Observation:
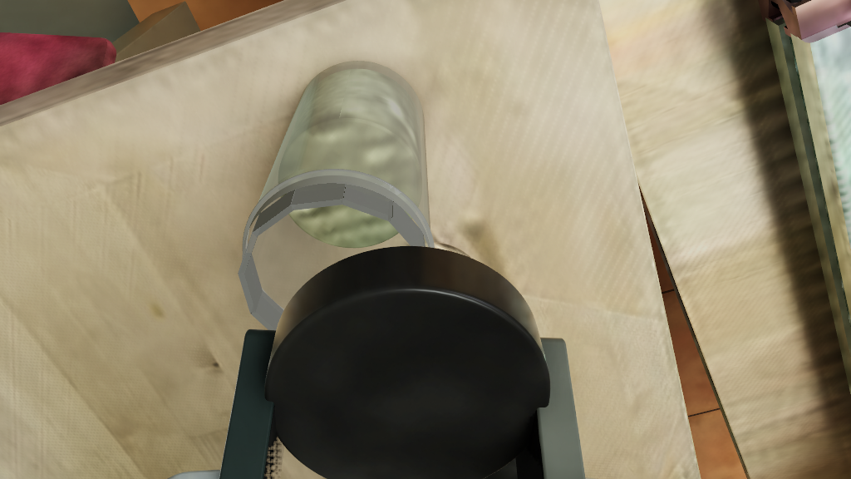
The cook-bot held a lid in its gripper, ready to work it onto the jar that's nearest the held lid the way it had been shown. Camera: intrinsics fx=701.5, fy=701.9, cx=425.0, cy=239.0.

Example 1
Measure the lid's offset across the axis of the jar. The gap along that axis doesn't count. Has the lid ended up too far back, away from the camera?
No
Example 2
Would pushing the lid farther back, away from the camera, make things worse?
No
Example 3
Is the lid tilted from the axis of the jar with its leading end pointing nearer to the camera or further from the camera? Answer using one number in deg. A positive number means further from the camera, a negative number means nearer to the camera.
-1.3
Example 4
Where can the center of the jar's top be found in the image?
(335, 284)
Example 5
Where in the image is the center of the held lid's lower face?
(407, 356)
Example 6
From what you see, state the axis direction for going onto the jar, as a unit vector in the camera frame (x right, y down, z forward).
[-0.02, -0.51, 0.86]
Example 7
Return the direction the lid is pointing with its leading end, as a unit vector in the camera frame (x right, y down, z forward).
[-0.03, -0.53, 0.85]
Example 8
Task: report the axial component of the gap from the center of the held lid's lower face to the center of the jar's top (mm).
31
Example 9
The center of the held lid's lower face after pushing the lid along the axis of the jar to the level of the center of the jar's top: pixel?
(407, 267)
